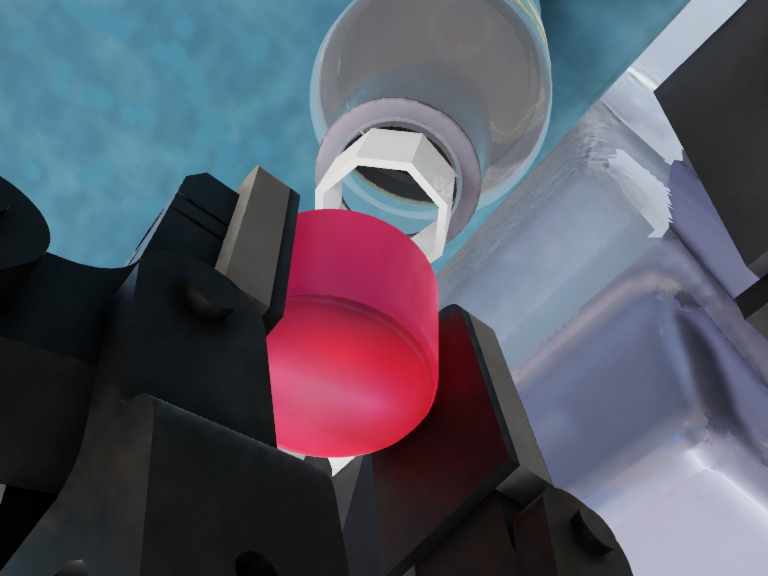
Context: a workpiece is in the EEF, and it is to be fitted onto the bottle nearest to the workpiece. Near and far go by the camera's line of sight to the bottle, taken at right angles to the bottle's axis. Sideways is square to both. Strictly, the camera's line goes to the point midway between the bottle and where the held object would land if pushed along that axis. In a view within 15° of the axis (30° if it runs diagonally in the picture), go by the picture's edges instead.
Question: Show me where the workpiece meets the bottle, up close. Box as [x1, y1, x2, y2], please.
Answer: [200, 30, 630, 460]
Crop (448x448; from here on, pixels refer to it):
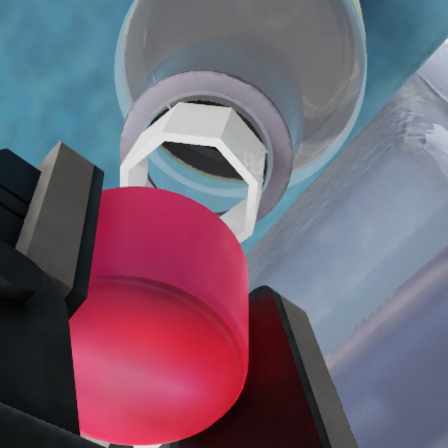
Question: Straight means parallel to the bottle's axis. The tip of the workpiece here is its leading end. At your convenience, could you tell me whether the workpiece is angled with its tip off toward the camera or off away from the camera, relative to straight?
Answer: Toward
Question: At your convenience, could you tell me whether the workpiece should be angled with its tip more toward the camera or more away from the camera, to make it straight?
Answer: Away
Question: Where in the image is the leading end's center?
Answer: (142, 277)
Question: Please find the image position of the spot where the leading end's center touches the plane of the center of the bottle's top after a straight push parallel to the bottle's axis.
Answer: (173, 208)
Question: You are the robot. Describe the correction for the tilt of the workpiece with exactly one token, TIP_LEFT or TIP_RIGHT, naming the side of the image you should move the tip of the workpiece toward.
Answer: TIP_RIGHT
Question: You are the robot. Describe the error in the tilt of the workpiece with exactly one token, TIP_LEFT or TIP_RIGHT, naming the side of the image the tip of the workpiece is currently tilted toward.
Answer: TIP_LEFT
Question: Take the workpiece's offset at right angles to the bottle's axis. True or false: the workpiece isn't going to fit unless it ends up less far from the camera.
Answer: True
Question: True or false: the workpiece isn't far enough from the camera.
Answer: False
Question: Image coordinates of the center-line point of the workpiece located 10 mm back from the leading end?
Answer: (134, 322)
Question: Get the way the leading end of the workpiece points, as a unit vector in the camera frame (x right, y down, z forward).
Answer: [0.06, -0.60, 0.80]
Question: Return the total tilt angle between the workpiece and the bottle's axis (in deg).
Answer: 10°
